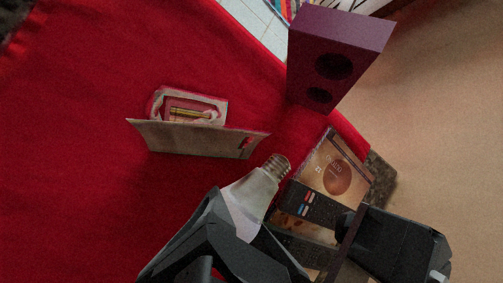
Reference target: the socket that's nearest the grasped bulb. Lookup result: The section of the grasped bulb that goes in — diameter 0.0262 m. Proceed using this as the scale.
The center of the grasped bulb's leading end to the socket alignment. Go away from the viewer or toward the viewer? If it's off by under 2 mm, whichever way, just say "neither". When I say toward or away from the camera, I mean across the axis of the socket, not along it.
neither
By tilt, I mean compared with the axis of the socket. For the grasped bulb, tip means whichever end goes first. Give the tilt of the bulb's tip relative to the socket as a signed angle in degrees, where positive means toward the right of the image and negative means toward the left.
+13°
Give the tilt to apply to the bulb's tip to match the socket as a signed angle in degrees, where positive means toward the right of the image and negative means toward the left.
-13°
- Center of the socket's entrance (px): (318, 95)
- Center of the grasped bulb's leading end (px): (285, 157)
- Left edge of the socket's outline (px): (306, 90)
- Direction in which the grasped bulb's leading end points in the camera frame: [0.68, -0.72, 0.09]
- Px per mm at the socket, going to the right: 0.9
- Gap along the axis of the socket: 79.8 mm
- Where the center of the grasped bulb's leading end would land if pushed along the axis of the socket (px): (318, 95)
